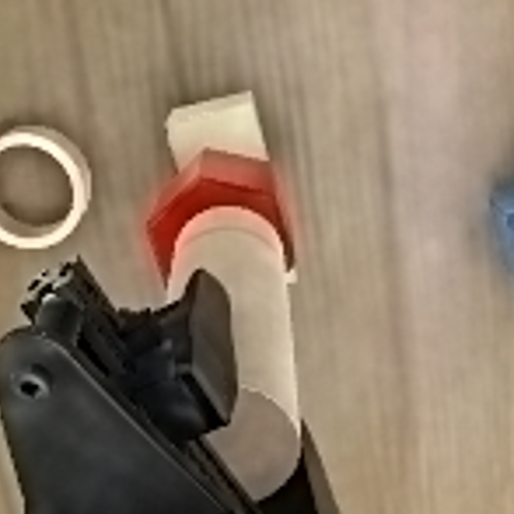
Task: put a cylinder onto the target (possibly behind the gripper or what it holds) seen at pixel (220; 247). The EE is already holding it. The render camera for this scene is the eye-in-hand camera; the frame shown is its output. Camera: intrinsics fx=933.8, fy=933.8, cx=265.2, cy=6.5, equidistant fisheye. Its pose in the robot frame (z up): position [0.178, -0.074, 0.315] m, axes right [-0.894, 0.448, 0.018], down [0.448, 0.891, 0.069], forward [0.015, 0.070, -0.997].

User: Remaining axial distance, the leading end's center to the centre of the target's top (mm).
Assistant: Can't tell exactly at this size: roughly 0 to 19 mm. A closer look would settle it.

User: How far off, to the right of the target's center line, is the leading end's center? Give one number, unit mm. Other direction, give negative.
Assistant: +2.6

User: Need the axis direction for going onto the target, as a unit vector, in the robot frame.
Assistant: [0.00, 0.00, -1.00]

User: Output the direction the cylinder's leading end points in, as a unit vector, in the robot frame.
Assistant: [-0.04, -0.07, -1.00]
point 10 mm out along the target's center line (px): (219, 259)
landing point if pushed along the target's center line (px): (229, 247)
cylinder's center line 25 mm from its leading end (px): (227, 296)

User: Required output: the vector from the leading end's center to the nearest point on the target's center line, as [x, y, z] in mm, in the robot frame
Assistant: [2.4, -1.0, 0.0]

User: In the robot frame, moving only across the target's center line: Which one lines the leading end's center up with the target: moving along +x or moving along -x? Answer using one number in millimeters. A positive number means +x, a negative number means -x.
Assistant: +2.4

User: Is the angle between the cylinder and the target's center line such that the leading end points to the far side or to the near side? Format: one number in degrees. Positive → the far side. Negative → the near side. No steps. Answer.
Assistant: -4

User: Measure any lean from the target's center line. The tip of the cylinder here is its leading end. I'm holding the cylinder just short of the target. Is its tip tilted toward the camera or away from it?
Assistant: Toward the camera.
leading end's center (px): (229, 256)
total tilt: 4 degrees
